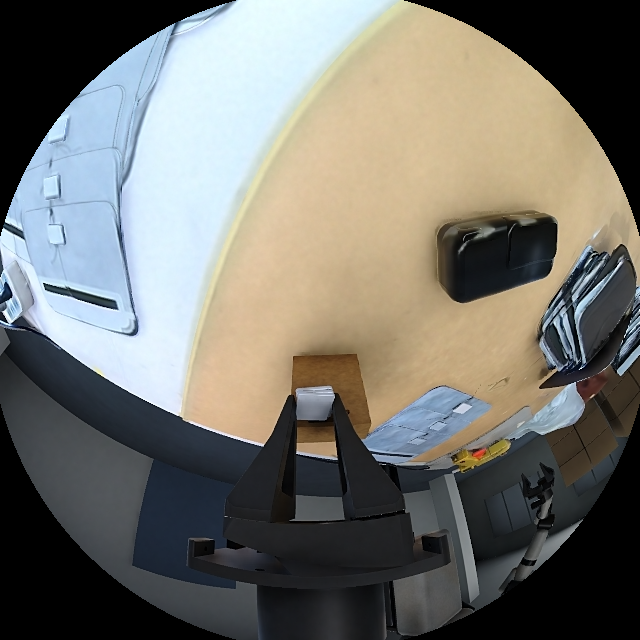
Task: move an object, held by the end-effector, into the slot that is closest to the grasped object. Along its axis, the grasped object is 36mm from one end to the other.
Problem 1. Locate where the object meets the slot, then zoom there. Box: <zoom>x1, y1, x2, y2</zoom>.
<zoom>270, 350, 380, 460</zoom>
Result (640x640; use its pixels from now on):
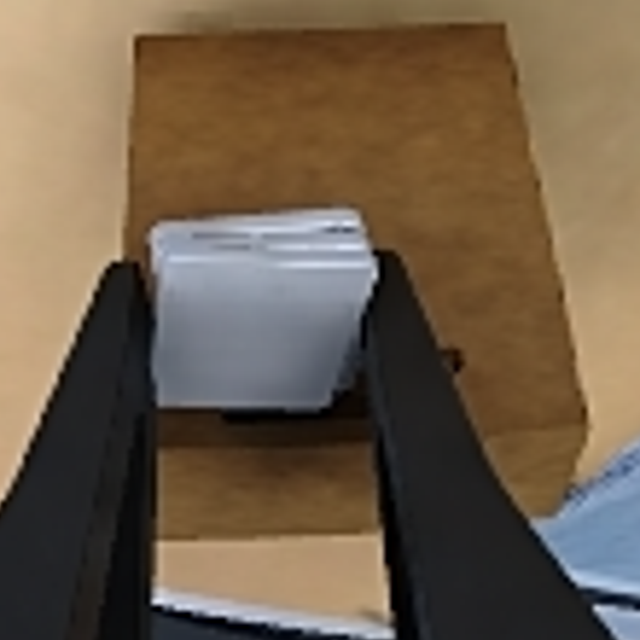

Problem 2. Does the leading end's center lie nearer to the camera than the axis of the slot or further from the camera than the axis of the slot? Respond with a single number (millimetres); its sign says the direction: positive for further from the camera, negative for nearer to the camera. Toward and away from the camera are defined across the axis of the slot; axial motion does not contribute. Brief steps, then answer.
Leading end at [263, 389], slot at [344, 385]
Gap along the axis ≈ 0.1 mm
Pushed straight in, it lands at [263, 390]
Its miss has a component of 5.1 px nearer to the camera
Scale that way ≈ 7.3 px/mm
Offset = 5.1 / 7.3 = 0.7 mm
=> -0.7

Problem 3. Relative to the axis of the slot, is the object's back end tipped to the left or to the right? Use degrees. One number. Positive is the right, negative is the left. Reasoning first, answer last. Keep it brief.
Leading end at [263, 389]
30 mm back along its center line: [261, 261]
If it were straight, that would be at [257, 245]
The difference has a component of 4.2 px to the right
At about 10.14 px/mm, that's 4.2 / 10.14 = 0.4 mm
Its back end leans asin(0.4 / 30) = 1° that way, so its leading end points to the left
=> 1

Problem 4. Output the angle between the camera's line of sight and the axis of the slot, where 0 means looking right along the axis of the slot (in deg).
29 degrees

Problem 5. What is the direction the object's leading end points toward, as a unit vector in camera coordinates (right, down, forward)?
[-0.01, 0.76, 0.65]
